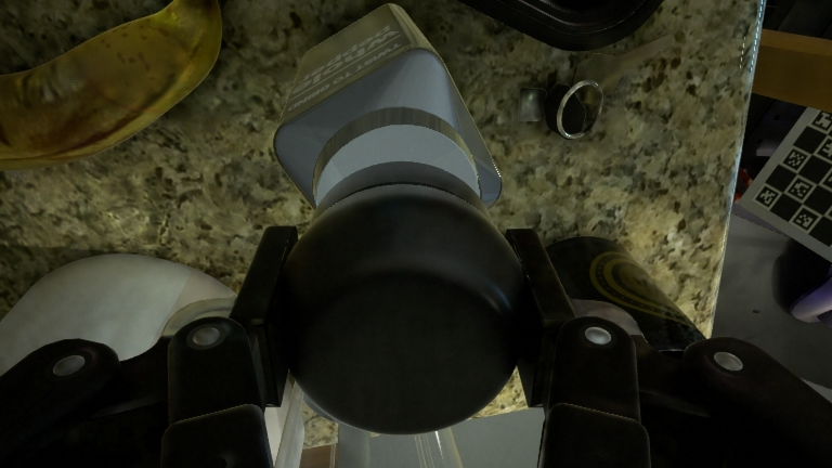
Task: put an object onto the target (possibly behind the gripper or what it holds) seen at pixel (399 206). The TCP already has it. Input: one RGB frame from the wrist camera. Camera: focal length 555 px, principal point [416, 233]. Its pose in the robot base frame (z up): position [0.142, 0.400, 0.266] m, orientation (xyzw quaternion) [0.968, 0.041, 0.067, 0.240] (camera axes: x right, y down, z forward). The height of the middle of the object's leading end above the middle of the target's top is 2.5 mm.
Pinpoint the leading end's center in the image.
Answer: [401, 247]
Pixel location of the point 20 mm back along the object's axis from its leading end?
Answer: [402, 292]
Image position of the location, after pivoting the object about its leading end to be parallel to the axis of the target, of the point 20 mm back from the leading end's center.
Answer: [409, 291]
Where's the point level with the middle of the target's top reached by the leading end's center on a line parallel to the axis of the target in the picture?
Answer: [400, 242]
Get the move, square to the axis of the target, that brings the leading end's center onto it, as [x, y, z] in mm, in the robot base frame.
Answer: [-1.2, 10.3, 0.0]
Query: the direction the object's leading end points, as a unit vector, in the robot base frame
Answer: [0.07, 0.02, -1.00]
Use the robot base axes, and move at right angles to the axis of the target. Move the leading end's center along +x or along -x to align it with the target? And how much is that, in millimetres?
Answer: 1.2 mm -x
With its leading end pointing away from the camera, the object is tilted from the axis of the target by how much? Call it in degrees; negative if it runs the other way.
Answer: 0
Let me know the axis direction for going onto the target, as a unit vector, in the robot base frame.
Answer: [0.00, 0.00, -1.00]
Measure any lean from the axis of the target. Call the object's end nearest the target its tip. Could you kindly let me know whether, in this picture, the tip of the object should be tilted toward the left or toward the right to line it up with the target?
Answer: The tip should be tilted toward the left.
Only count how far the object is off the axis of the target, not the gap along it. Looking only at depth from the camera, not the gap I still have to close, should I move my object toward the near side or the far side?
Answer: Toward the near side.
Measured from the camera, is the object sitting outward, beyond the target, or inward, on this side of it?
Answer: Outward
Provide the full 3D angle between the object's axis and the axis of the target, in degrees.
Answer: 4
